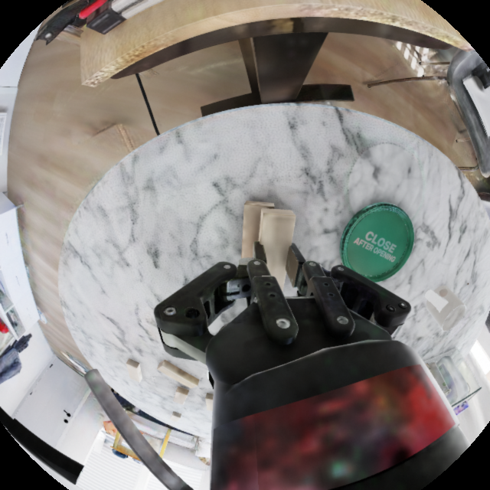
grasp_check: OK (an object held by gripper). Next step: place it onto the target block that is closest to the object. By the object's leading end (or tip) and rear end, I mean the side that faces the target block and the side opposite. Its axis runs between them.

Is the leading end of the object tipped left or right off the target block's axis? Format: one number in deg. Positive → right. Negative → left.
-7

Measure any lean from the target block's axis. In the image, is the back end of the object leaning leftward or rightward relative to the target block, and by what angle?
Rightward, 7°

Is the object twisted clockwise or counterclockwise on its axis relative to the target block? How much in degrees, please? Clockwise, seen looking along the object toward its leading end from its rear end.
0°

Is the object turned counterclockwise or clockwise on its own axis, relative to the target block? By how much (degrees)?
0°

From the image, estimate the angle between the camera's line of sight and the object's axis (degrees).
29°

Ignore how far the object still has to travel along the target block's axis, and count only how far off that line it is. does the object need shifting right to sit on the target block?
no

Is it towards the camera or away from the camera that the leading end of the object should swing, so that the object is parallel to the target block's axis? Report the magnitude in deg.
Away, 2°

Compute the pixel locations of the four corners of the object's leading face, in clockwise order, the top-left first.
[261, 207], [291, 210], [279, 285], [253, 285]

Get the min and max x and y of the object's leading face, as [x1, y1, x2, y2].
[253, 207, 291, 285]

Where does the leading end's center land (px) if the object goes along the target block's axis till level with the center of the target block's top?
[271, 249]

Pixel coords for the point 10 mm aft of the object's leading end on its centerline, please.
[273, 256]

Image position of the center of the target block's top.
[255, 247]

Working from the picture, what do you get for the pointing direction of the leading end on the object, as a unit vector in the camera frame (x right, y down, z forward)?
[-0.02, -0.44, 0.90]

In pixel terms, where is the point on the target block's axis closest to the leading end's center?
[255, 248]

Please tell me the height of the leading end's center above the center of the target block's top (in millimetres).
3 mm
